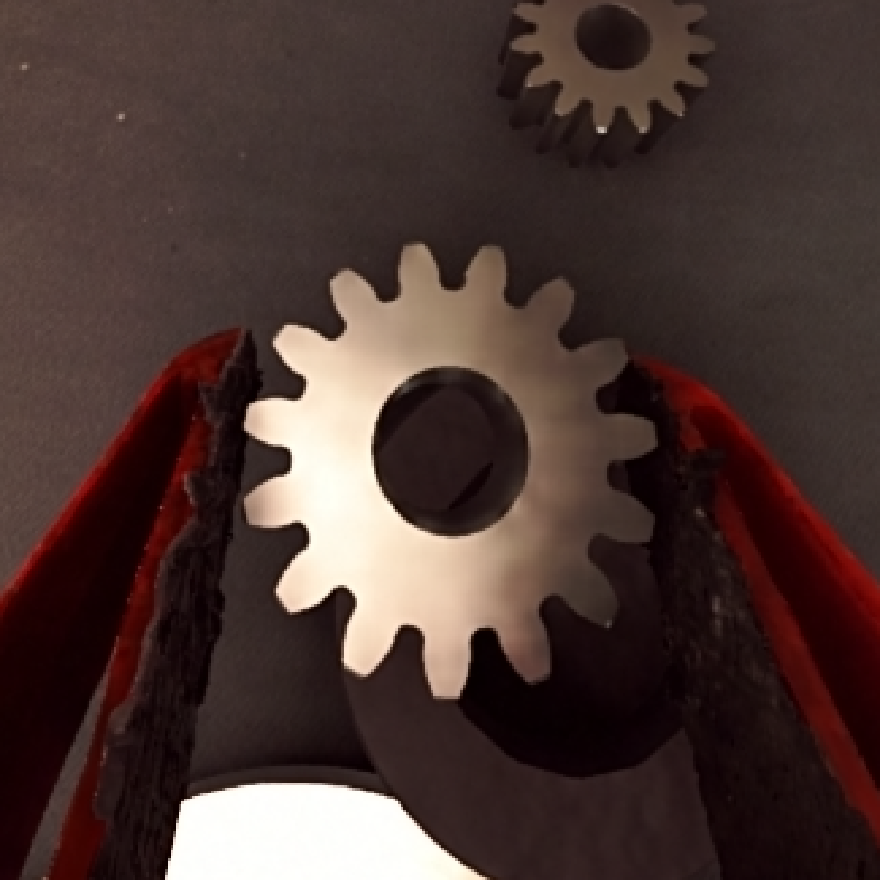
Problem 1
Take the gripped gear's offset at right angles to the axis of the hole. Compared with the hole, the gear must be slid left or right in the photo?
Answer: Right
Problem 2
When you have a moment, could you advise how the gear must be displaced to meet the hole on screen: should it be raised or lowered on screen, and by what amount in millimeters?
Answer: Lowered, 21.6 mm
